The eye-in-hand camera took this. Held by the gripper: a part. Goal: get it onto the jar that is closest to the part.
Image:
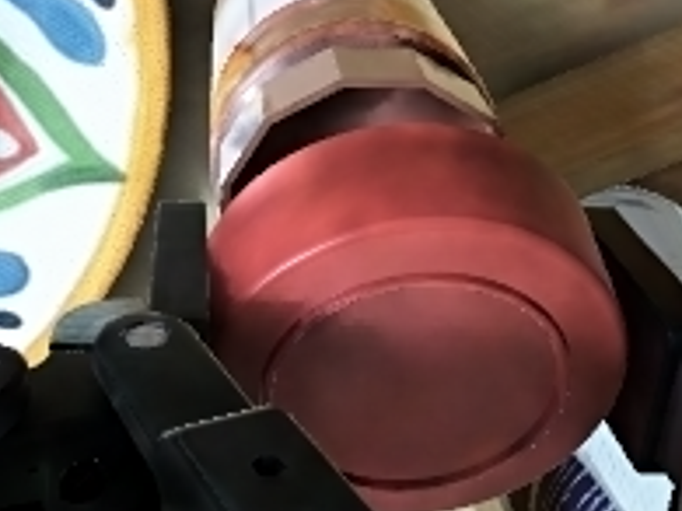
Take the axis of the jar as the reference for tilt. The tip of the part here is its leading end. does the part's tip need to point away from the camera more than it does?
yes
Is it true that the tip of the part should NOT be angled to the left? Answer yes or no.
no
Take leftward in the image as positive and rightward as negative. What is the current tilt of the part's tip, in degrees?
-4°
